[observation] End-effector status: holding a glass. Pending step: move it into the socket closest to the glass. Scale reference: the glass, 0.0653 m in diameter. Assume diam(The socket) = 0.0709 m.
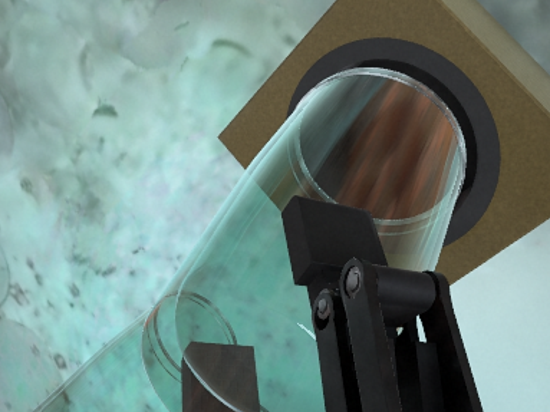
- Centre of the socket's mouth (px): [383, 150]
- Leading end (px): [376, 149]
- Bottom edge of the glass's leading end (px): [377, 222]
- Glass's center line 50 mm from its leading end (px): [333, 227]
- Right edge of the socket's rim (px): [477, 164]
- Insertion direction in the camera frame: [0.44, -0.24, 0.87]
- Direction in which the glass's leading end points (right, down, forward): [0.34, -0.41, 0.85]
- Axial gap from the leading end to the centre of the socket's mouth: 11.2 mm
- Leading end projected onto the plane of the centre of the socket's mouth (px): [386, 141]
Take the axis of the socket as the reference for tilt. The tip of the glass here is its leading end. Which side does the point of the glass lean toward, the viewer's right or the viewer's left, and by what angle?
The viewer's left, 6°
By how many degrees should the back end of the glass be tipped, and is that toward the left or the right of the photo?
6°, toward the left.
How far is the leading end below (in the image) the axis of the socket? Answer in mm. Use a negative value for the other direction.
-3.9
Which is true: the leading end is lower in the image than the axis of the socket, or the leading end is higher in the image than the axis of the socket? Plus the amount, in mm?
Higher, 3.9 mm
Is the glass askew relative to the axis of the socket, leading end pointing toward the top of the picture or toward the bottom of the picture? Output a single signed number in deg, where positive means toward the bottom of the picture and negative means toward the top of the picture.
-10
